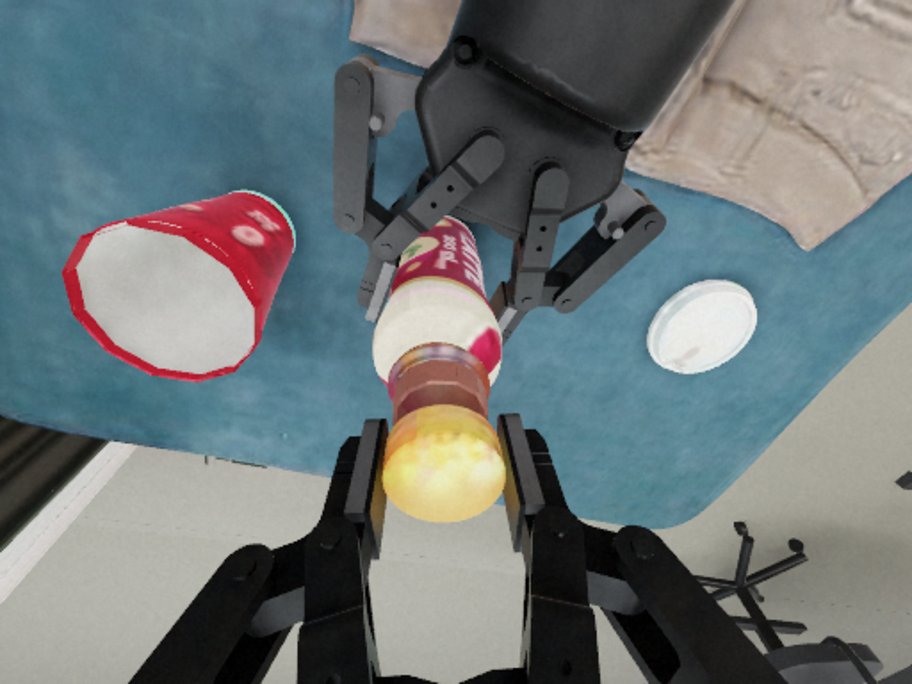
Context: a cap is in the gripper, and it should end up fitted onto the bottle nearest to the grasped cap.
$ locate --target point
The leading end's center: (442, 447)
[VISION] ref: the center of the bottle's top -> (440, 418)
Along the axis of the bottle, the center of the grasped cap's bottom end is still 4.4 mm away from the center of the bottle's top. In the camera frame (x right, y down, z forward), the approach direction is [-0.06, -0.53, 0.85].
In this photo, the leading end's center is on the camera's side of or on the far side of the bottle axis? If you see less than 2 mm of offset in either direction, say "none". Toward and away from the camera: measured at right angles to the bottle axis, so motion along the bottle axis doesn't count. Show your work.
Leading end at (442, 447), bottle at (440, 418)
Gap along the axis ≈ 4.4 mm
Pushed straight on, it lands at (441, 438)
Its miss has a component of 19.7 px away from the camera
Scale that way ≈ 2.1 px/mm
Offset = 19.7 / 2.1 = 9.4 mm
=> Far side

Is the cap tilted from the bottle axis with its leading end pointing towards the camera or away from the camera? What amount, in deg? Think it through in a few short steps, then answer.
If it were straight, the cap would be seen about 47° from end-on
It's seen about 41° from end-on
Its back end leans 47 - 41 = 6° towards the camera, so its leading end points away from the camera
=> 6° away

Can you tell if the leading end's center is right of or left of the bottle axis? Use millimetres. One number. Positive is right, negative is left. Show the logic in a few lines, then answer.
Leading end at (442, 447), bottle at (440, 418)
Gap along the axis ≈ 4.4 mm
Pushed straight on, it lands at (441, 438)
Its miss has a component of 0.4 px right
Scale that way ≈ 2.87 px/mm
Offset = 0.4 / 2.87 = 0.1 mm
=> 0.1

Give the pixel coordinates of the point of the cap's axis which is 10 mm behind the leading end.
(442, 468)

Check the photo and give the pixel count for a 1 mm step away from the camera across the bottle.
2.2
